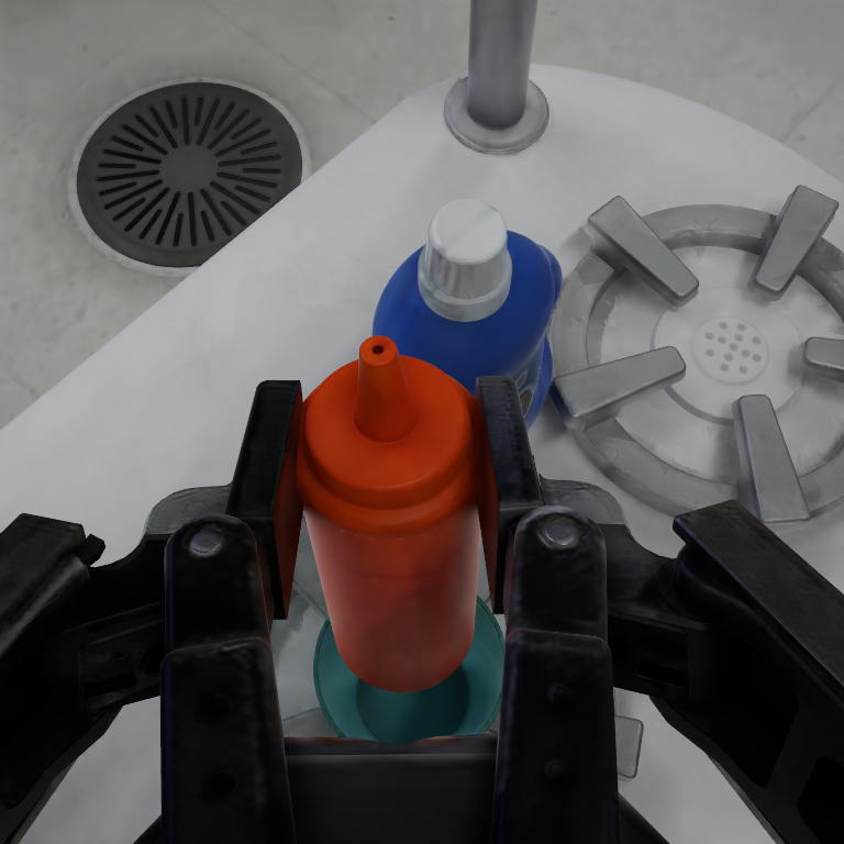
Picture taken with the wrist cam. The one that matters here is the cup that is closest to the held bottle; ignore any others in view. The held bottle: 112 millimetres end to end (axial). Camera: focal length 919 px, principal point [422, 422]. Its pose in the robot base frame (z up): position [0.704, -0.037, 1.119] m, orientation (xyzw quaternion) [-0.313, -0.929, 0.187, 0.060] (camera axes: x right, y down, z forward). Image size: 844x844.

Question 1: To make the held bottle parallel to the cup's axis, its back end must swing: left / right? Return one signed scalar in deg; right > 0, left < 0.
1

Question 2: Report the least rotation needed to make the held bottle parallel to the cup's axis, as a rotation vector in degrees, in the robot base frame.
[-9, 6, 0]

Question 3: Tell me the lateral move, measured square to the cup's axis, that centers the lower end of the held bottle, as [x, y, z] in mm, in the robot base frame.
[4.2, 8.2, 0.0]

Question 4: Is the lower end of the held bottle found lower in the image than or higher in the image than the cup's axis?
higher

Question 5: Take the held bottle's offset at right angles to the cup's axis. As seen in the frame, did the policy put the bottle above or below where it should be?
Above

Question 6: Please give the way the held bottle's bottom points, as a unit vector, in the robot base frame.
[0.11, 0.16, -0.98]

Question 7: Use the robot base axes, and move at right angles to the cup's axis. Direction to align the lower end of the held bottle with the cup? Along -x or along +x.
+x

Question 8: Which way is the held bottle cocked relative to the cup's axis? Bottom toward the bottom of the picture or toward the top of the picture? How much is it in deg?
down, 11°

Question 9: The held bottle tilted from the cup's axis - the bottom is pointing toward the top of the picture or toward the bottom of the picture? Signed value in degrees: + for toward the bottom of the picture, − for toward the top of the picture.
11

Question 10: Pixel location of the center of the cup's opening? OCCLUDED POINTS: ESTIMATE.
[410, 663]

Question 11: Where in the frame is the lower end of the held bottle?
[404, 624]

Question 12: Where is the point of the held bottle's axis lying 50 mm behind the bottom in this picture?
[396, 533]

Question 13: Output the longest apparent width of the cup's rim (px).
190 px

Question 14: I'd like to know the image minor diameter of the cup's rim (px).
185 px

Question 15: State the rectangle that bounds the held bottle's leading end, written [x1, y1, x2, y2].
[334, 560, 473, 693]

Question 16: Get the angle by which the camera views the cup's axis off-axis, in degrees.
8°

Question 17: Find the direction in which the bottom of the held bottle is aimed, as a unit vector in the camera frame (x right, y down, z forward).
[0.02, 0.55, 0.83]

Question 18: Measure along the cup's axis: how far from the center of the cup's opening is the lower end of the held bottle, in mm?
Unclear when looking along the axis: probably 0 to 9 mm. A look from the side would help.

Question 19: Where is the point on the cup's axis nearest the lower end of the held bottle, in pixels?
[410, 661]

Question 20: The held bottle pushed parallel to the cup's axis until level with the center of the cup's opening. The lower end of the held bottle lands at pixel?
[404, 627]

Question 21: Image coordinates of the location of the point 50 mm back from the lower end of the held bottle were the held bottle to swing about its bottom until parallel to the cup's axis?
[398, 578]
